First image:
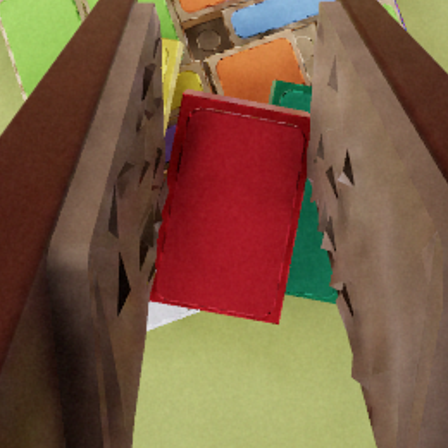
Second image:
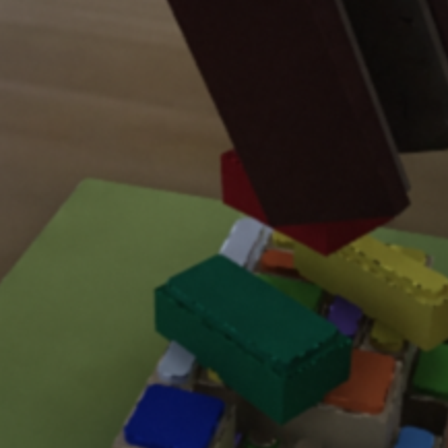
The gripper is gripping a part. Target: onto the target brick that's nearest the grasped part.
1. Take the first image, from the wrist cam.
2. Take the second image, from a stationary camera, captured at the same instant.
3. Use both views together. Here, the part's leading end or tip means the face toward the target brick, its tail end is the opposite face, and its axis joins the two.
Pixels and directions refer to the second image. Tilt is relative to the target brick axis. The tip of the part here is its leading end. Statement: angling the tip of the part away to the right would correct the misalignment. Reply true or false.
false
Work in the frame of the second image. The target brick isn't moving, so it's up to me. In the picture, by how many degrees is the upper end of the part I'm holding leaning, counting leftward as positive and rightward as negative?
3°
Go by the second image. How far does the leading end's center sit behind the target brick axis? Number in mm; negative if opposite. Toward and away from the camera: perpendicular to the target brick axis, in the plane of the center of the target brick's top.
8.7
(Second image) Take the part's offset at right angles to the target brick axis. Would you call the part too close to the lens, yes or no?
No
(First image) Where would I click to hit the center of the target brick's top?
(309, 192)
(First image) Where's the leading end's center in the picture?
(229, 190)
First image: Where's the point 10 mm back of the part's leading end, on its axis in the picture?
(230, 209)
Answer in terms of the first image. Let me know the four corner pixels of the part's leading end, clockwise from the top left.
(187, 88), (306, 111), (272, 293), (151, 271)
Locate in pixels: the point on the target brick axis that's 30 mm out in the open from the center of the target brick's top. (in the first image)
(346, 241)
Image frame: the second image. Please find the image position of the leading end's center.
(306, 210)
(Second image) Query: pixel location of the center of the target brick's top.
(249, 304)
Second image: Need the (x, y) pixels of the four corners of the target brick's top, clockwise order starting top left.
(161, 280), (220, 251), (345, 329), (283, 365)
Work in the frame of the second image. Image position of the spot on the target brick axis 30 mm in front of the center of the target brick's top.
(253, 149)
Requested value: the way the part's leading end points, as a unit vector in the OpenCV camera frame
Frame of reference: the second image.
[0.12, 0.86, 0.49]
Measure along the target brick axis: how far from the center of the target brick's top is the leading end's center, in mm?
13.7 mm
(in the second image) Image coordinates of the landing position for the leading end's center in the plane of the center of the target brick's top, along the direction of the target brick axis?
(302, 276)
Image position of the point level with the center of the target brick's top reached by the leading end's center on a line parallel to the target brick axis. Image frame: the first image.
(229, 175)
